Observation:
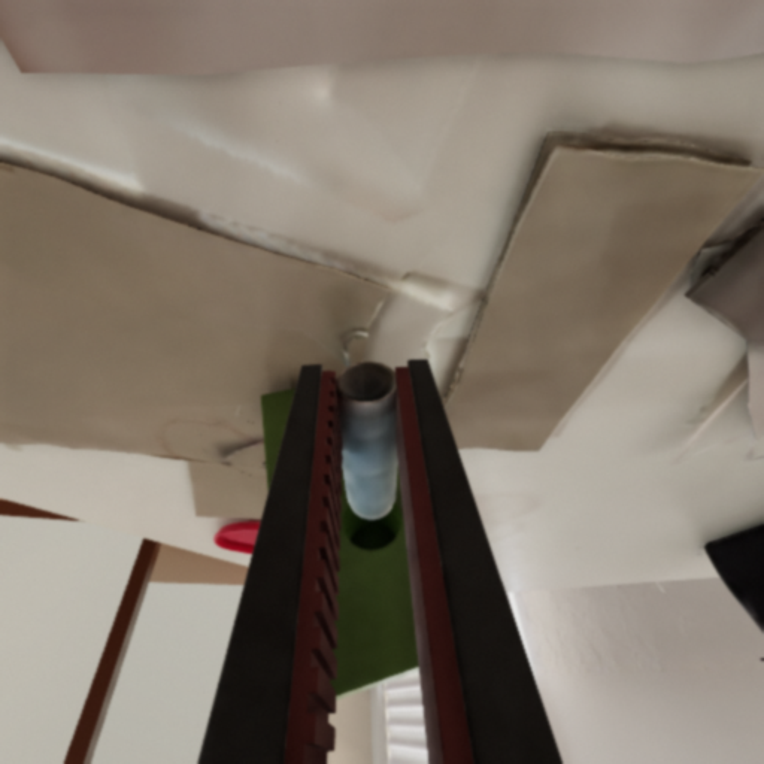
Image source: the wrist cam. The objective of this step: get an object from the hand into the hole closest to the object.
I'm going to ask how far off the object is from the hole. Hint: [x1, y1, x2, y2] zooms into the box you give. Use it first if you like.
[180, 310, 460, 590]
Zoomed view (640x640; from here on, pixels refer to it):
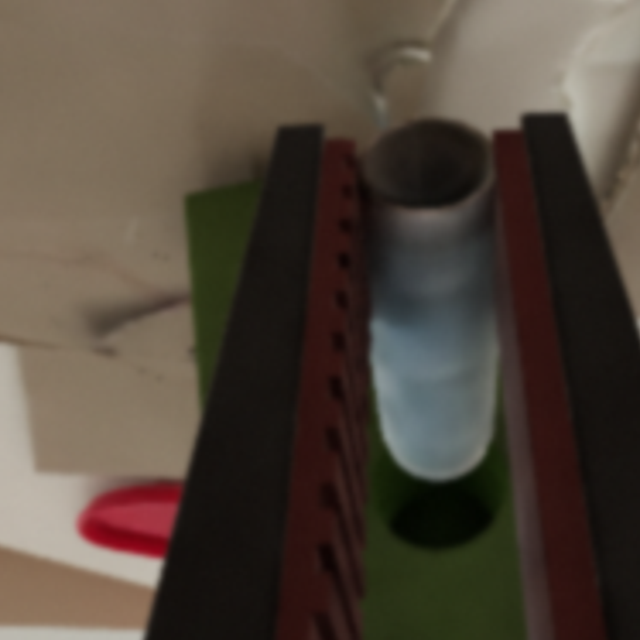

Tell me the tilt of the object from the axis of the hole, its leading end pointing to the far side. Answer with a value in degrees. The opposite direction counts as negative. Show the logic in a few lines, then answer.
If it were straight, the object would be seen about 23° from end-on
It's seen about 29° from end-on
Its tail end leans 29 - 23 = 6° to the far side, so its leading end points to the near side
Answer: -6

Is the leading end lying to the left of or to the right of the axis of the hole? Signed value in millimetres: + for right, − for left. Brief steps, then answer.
Leading end at (438, 436), hole at (439, 481)
Gap along the axis ≈ 21.6 mm
Pushed straight in, it lands at (441, 491)
Its miss has a component of 1.5 px right
Scale that way ≈ 6.17 px/mm
Offset = 1.5 / 6.17 = 0.2 mm
Answer: 0.2
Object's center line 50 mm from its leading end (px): (428, 184)
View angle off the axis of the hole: 20°
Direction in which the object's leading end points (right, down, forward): [0.00, 0.73, 0.68]
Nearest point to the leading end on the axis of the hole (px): (436, 425)
